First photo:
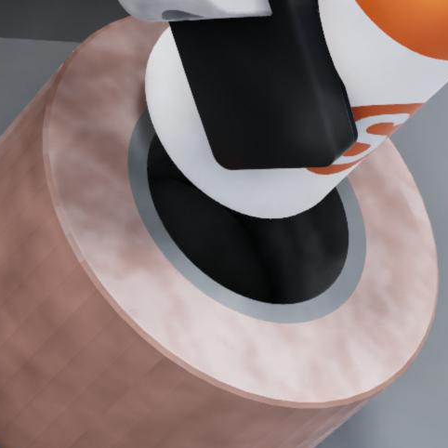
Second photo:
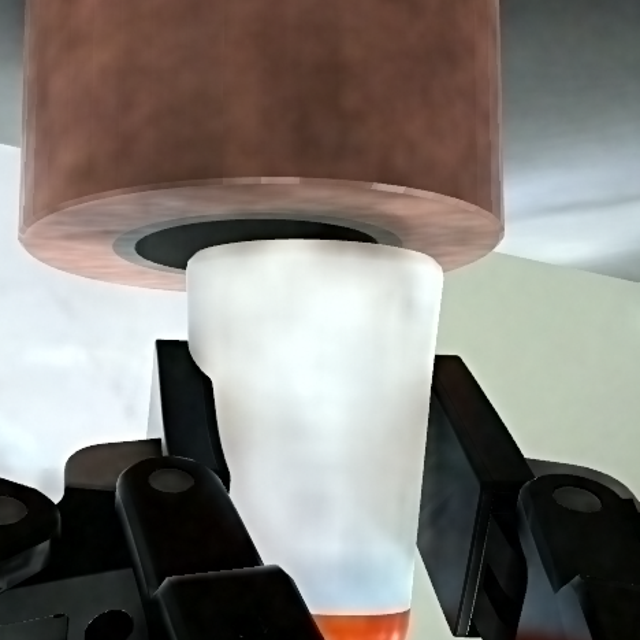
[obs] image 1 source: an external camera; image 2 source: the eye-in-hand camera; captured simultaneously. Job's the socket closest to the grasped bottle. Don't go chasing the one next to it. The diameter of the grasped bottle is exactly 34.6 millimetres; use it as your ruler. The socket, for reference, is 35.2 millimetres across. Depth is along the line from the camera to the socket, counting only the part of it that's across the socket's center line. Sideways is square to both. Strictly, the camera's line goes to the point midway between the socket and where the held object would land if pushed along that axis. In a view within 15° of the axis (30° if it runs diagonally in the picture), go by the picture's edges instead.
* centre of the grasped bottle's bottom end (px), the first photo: (237, 120)
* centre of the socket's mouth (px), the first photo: (249, 201)
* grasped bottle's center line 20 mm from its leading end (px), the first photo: (311, 57)
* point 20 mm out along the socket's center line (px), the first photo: (320, 131)
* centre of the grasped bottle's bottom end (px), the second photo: (313, 258)
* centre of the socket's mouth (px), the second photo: (255, 249)
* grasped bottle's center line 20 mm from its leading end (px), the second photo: (307, 404)
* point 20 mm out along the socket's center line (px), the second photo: (254, 386)
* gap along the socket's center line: 3.4 mm
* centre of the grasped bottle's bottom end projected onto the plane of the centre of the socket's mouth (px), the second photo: (313, 233)
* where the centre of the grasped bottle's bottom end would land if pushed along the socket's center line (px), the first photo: (226, 132)
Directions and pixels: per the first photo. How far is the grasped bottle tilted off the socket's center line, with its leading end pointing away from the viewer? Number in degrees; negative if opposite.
1.9
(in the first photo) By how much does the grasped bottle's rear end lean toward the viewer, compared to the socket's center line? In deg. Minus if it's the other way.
1.9
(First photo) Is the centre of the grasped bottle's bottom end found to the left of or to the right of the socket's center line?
left
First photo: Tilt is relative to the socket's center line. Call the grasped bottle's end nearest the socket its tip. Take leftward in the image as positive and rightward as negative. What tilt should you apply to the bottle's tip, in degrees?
-4.1°
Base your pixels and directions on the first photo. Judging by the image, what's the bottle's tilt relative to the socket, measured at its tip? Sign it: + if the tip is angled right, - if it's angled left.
-4.1°
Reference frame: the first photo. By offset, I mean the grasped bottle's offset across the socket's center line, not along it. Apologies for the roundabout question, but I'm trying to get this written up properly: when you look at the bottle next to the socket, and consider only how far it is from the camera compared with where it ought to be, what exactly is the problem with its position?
It's too far from the camera
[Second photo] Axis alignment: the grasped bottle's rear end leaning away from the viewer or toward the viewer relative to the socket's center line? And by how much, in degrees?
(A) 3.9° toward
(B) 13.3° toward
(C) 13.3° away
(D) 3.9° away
D
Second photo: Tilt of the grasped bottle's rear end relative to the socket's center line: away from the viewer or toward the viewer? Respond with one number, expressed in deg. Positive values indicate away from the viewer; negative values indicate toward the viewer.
3.9
